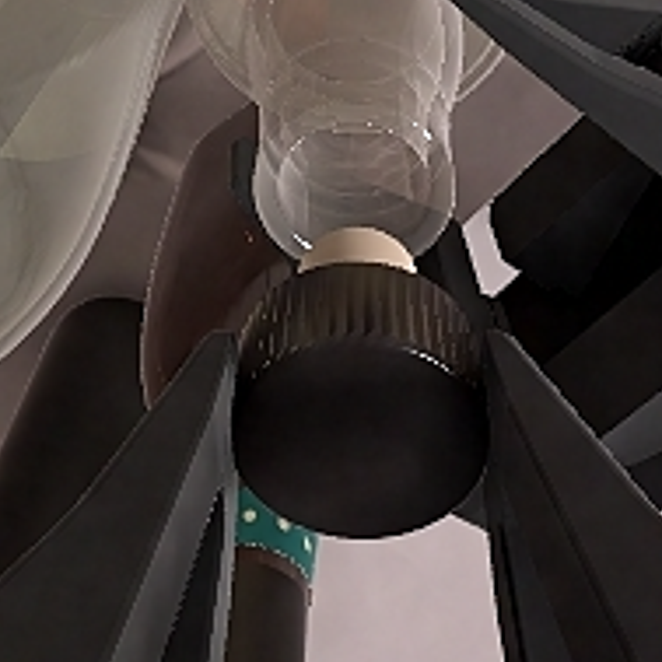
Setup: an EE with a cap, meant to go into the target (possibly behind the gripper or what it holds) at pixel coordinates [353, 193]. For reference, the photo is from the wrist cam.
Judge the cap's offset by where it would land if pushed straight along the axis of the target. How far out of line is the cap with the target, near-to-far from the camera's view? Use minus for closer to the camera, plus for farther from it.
+2.1 mm
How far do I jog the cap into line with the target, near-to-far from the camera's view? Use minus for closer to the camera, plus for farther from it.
-2.1 mm
